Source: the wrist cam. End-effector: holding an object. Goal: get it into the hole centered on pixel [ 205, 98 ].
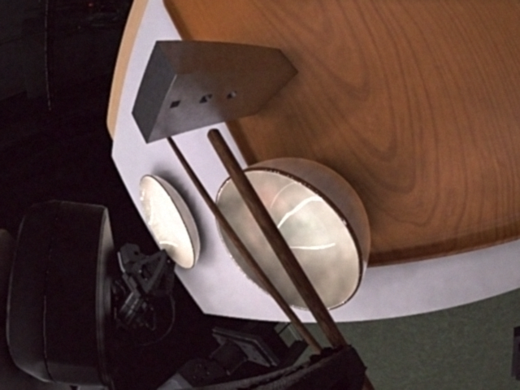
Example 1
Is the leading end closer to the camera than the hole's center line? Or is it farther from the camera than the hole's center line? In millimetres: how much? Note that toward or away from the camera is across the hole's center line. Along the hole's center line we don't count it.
Closer, 5.6 mm

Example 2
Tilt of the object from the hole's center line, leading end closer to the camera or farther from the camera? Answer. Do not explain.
Farther

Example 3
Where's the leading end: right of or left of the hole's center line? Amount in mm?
Left, 6.8 mm

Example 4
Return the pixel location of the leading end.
(212, 132)

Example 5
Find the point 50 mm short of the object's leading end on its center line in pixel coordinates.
(259, 212)

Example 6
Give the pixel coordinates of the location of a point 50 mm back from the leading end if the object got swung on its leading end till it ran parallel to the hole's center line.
(263, 213)

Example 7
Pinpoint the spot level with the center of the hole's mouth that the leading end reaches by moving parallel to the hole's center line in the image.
(193, 101)
